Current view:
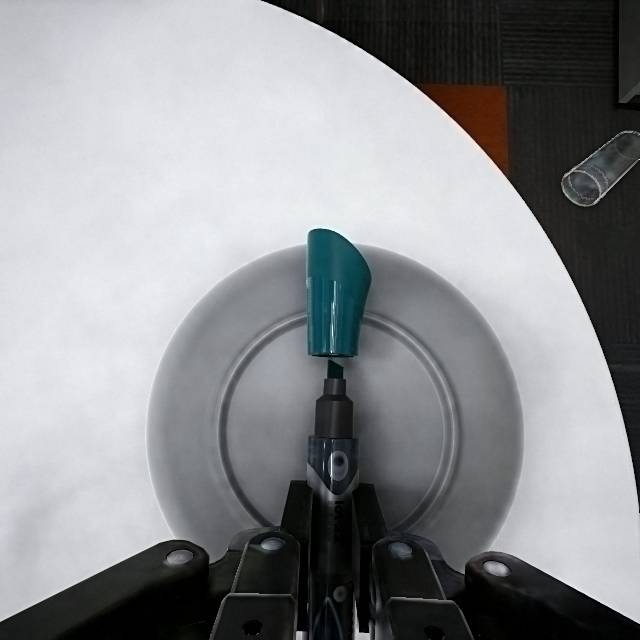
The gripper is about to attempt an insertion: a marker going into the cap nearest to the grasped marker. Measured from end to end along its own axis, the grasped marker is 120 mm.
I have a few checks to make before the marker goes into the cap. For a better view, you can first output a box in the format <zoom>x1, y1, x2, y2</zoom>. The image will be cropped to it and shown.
<zoom>280, 330, 400, 450</zoom>
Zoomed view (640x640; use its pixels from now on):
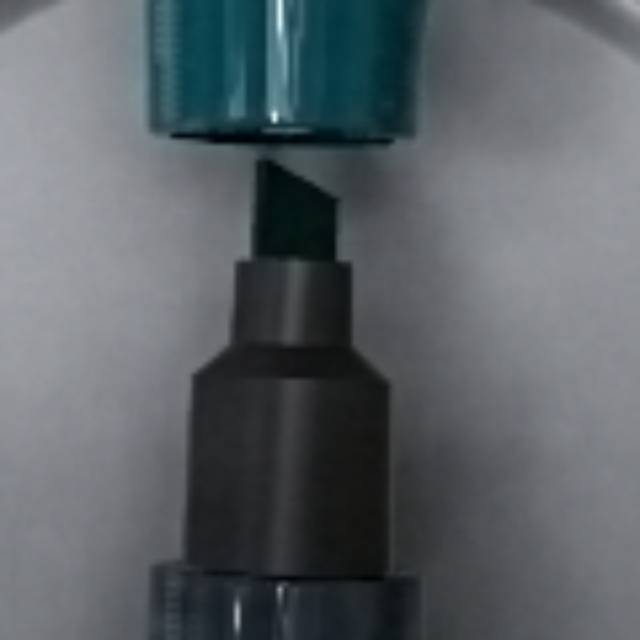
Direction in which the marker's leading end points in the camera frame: [0.03, -0.98, 0.19]
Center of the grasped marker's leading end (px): (283, 160)
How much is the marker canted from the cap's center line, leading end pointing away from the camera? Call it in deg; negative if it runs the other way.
3
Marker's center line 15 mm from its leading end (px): (277, 410)
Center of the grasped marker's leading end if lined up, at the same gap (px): (281, 158)
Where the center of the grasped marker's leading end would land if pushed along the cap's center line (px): (284, 141)
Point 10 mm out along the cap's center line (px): (277, 306)
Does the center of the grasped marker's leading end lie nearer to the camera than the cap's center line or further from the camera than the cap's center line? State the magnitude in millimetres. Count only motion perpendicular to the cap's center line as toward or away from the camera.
Can't tell exactly from this view: somewhere between 16.0 mm nearer and 6.0 mm further. A closer look or another angle would help.
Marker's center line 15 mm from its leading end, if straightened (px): (277, 409)
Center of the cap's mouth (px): (282, 138)
